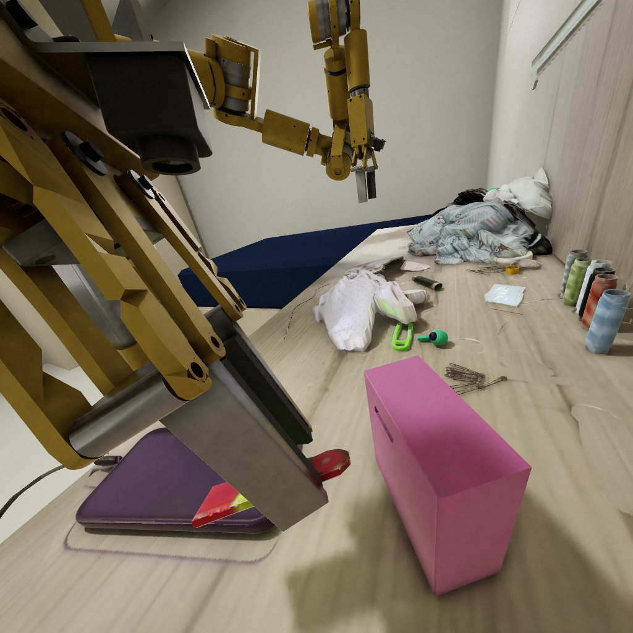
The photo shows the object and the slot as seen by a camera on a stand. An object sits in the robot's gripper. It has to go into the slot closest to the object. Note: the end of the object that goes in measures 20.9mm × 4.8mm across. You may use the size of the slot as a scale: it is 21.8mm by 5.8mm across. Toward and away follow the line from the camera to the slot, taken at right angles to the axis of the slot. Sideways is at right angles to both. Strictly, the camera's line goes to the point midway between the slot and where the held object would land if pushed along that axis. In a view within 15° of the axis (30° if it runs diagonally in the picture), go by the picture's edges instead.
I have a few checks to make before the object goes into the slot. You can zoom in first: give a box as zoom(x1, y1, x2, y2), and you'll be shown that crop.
zoom(160, 280, 490, 610)
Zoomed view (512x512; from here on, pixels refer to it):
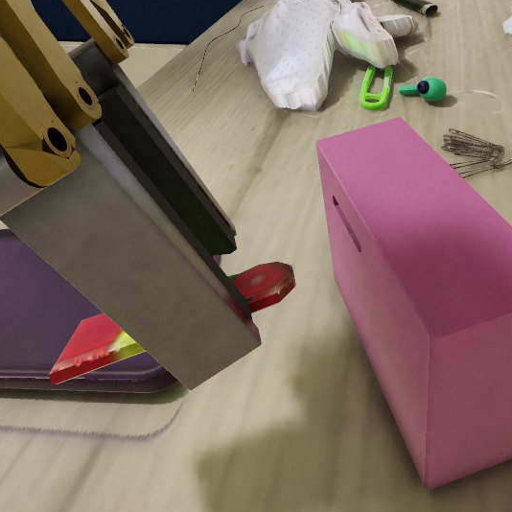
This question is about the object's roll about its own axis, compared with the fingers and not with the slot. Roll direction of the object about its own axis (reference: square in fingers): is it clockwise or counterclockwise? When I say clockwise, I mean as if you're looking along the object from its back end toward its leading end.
Counterclockwise
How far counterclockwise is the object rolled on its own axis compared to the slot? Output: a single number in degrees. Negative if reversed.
30.4
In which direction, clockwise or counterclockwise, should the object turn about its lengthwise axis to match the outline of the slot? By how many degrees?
Clockwise, 30.4°
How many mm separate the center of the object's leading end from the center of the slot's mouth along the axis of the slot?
20.5 mm
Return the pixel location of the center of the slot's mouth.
(345, 222)
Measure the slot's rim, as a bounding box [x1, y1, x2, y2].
[332, 195, 361, 253]
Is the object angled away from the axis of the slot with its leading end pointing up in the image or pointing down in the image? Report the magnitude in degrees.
Up, 0.9°
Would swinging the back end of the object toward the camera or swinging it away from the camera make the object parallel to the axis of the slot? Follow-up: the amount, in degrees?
Away, 0.2°
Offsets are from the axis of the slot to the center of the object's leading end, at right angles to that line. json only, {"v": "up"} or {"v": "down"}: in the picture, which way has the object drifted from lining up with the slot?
{"v": "down"}
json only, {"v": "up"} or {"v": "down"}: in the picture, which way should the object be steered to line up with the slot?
{"v": "up"}
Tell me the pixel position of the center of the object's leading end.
(295, 274)
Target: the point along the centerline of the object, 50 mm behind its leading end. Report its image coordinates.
(137, 327)
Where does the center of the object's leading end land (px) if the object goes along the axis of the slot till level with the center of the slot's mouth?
(356, 254)
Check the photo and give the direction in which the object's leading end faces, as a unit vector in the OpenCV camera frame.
[0.96, -0.26, 0.10]
